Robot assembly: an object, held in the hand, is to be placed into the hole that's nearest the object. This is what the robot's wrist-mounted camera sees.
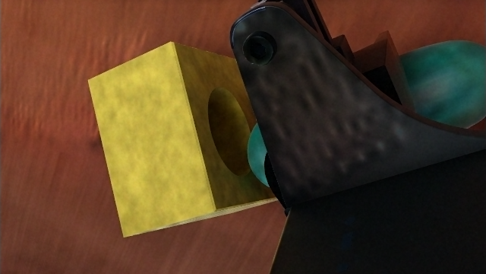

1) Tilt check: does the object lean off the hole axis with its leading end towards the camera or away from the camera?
Towards

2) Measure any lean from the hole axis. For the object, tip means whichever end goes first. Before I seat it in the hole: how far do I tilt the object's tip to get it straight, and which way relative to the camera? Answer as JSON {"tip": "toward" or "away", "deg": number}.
{"tip": "away", "deg": 14}

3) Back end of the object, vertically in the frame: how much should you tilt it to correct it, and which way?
4°, down

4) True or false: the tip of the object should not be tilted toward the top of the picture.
False

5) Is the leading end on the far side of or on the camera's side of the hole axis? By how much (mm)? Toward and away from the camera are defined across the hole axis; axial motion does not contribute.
Far side, 3 mm

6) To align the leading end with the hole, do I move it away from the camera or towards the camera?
Towards

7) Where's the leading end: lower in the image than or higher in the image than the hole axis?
Lower

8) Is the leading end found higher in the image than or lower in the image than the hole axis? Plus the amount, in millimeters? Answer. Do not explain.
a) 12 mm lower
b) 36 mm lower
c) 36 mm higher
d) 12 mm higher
a

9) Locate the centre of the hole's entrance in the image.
(231, 131)

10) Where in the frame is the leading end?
(250, 165)

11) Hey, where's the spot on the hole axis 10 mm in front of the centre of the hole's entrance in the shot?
(260, 120)

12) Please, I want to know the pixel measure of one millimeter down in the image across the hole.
3.3

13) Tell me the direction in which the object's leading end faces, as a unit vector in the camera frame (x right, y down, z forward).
[-0.90, 0.37, 0.22]

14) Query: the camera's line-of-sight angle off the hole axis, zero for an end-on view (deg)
63 deg

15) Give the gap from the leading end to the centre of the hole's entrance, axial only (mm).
1 mm

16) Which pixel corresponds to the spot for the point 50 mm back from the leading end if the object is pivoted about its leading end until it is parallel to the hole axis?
(411, 114)

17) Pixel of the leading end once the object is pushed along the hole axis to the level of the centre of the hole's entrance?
(248, 166)

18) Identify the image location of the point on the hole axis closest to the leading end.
(233, 130)
